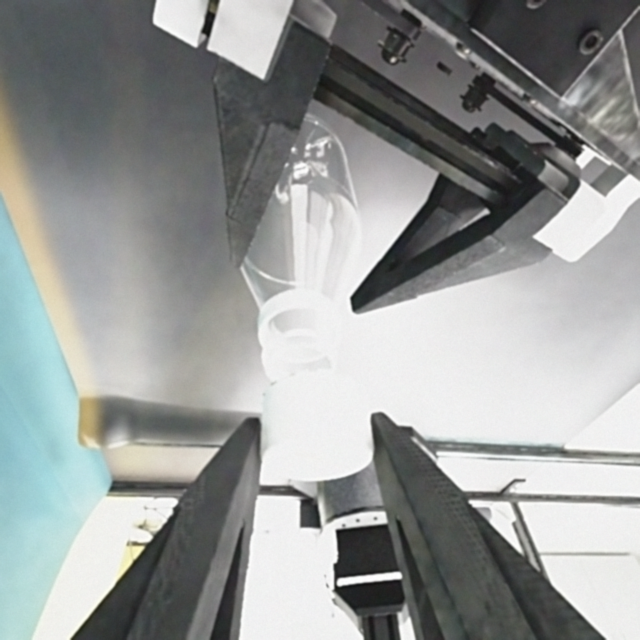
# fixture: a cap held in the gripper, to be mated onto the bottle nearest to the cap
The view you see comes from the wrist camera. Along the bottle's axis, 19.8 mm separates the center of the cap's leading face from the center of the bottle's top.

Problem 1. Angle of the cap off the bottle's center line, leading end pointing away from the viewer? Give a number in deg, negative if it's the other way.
-5

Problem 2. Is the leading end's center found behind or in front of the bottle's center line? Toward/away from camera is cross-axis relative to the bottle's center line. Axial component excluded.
in front

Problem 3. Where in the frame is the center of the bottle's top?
(300, 368)

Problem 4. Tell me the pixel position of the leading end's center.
(314, 399)

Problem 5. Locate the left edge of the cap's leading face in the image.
(262, 401)

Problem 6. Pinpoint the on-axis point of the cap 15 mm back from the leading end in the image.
(317, 448)

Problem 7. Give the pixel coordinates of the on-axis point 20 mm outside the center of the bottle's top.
(301, 418)

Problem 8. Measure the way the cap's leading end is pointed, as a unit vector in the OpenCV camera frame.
[-0.05, -0.74, 0.67]

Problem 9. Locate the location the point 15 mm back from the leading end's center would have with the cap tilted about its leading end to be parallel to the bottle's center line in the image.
(317, 446)

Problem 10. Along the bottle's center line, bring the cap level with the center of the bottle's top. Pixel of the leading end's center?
(312, 349)
